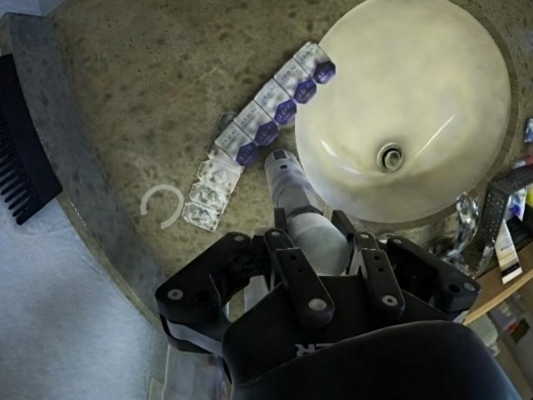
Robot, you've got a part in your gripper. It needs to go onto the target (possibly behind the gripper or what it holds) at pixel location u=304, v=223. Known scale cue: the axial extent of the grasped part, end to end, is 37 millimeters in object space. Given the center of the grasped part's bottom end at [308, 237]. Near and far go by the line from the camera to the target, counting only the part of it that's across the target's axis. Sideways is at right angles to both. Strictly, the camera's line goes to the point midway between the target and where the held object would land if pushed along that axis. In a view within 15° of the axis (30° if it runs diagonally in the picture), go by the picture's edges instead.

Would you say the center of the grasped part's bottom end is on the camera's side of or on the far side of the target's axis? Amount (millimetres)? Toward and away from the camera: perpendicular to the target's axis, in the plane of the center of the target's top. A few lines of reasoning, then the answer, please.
Leading end at [308, 237], target at [304, 223]
Gap along the axis ≈ 13.8 mm
Pushed straight on, it lands at [304, 225]
Its miss has a component of 2.5 px away from the camera
Scale that way ≈ 1.14 px/mm
Offset = 2.5 / 1.14 = 2.2 mm
So: Far side, 2.2 mm
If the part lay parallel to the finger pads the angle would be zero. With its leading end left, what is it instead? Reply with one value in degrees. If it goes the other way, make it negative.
-1
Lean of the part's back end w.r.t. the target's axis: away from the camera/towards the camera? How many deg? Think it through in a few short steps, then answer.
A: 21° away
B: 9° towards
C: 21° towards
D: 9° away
Leading end at [308, 237]
30 mm back along its center line: [316, 253]
If it were straight, that would be at [320, 269]
The difference has a component of 13.4 px towards the camera
At about 1.23 px/mm, that's 13.4 / 1.23 = 10.9 mm
Its back end leans asin(10.9 / 30) = 21° that way, so its leading end points away from the camera
So: C
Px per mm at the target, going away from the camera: 1.1
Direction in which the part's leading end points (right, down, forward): [0.01, -0.14, 0.99]
